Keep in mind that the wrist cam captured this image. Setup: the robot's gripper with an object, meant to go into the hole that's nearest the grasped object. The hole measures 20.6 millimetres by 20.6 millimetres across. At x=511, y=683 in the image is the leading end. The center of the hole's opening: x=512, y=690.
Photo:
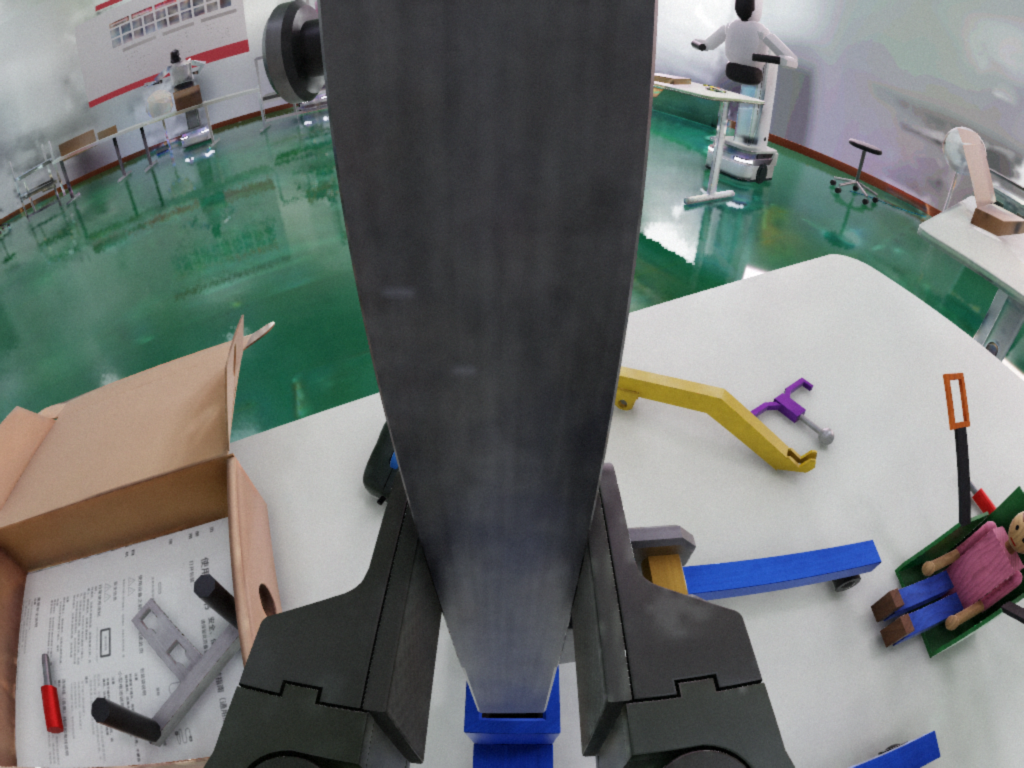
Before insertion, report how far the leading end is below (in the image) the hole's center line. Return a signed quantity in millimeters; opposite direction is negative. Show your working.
Leading end at x=511, y=683, hole at x=512, y=690
Gap along the axis ≈ 20.7 mm
Pushed straight in, it lands at x=512, y=695
Its miss has a component of 5.4 px toward the bottom of the picture
Scale that way ≈ 2.69 px/mm
Offset = 5.4 / 2.69 = 2.0 mm
Answer: 2.0

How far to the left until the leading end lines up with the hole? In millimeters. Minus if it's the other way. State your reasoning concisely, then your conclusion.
Leading end at x=511, y=683, hole at x=512, y=690
Gap along the axis ≈ 20.7 mm
Pushed straight in, it lands at x=512, y=695
Its miss has a component of 0.2 px to the left
Scale that way ≈ 2.94 px/mm
Offset = 0.2 / 2.94 = 0.1 mm
Answer: -0.1

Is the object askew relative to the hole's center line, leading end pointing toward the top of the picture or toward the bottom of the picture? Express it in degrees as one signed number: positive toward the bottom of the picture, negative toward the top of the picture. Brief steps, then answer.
Leading end at x=511, y=683
50 mm back along its center line: x=509, y=625
If it were straight, that would be at x=508, y=634
The difference has a component of 8.5 px toward the top of the picture
At about 4.24 px/mm, that's 8.5 / 4.24 = 2.0 mm
Its rear end leans asin(2.0 / 50) = 2° that way, so its leading end points toward the bottom of the picture
Answer: 2
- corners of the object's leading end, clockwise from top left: x=479, y=653, x=543, y=653, x=545, y=713, x=477, y=713
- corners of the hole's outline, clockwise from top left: x=482, y=661, x=543, y=662, x=544, y=719, x=480, y=718
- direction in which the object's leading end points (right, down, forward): [0.01, 0.77, 0.64]
